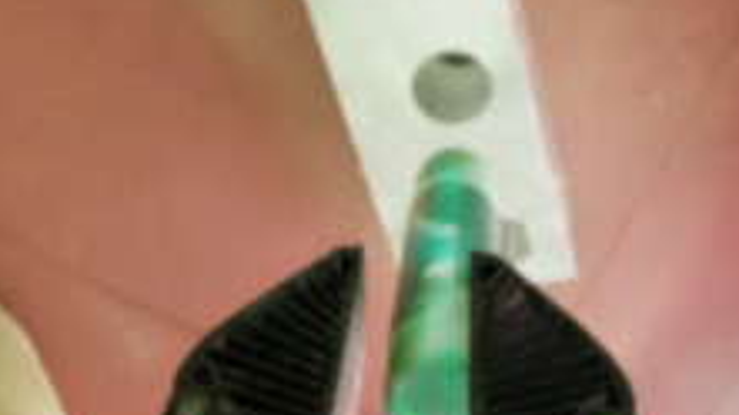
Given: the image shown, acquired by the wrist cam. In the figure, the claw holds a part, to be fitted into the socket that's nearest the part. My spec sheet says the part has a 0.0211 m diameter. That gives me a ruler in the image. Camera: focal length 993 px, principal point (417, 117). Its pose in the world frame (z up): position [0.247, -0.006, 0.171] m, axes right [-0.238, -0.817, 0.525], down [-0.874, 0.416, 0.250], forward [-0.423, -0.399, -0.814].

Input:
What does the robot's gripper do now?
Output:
Tilt the part's back end 8° away from the camera, pivoting on its leading end. Shift the part 4 mm left and 13 mm towards the camera. Then push it straight in.
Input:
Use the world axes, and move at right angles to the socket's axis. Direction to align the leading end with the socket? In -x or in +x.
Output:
+x
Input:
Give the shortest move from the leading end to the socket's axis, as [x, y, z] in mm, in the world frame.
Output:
[13.1, -0.5, 0.4]
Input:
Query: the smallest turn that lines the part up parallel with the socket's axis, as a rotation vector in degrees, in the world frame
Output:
[-3, -6, 4]
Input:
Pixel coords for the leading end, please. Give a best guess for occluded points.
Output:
(455, 183)
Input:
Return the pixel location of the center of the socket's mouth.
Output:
(451, 88)
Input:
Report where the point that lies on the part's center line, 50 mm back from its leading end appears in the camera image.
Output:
(450, 280)
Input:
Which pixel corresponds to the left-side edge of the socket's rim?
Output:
(411, 84)
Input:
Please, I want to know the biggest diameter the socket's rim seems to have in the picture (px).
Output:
81 px
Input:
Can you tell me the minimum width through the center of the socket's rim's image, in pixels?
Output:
73 px
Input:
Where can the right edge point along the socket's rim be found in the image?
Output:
(492, 92)
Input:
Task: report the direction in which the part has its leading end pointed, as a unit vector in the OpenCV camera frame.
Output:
[0.06, -0.33, 0.94]
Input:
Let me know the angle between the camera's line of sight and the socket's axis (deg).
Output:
25°
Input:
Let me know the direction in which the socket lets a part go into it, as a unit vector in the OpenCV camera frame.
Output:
[0.08, -0.45, 0.89]
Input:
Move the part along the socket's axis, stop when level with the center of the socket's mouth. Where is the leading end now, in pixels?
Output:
(460, 130)
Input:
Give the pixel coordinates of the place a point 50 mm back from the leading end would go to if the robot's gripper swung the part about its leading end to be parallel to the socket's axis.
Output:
(443, 308)
